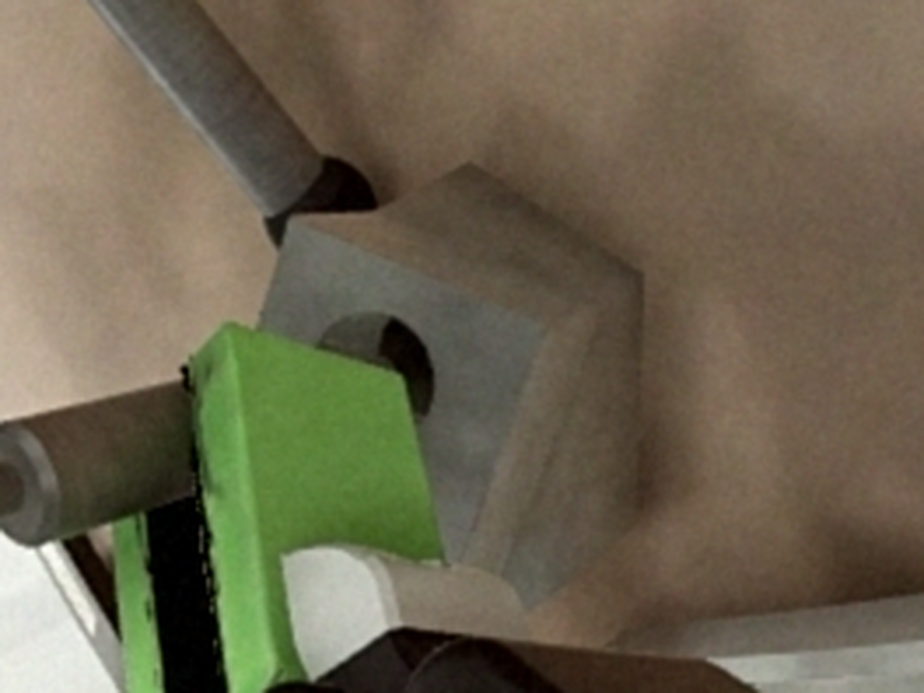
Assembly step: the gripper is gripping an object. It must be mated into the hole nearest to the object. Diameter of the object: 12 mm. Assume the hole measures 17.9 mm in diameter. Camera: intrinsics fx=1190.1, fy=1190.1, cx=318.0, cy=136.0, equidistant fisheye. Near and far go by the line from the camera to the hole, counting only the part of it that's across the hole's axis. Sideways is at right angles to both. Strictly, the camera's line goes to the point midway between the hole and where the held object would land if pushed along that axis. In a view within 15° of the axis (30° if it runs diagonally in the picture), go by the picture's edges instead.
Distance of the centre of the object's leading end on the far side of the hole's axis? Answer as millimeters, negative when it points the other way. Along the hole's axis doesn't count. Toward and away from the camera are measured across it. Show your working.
Leading end at [383, 374], hole at [371, 379]
Gap along the axis ≈ 1.8 mm
Pushed straight in, it lands at [389, 372]
Its miss has a component of 19.5 px towards the camera
Scale that way ≈ 6.92 px/mm
Offset = 19.5 / 6.92 = 2.8 mm
So: -2.8
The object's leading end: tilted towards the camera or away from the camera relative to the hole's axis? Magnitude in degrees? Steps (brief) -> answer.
If it were straight, the object would be seen about 27° from end-on
It's seen about 36° from end-on
Its tail end leans 36 - 27 = 9° away from the camera, so its leading end points towards the camera
So: towards, 9°
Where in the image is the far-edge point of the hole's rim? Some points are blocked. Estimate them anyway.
[314, 397]
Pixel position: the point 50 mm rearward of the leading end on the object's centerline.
[89, 464]
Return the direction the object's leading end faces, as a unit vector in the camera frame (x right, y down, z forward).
[0.60, -0.02, 0.80]
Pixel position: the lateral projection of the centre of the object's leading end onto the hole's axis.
[365, 381]
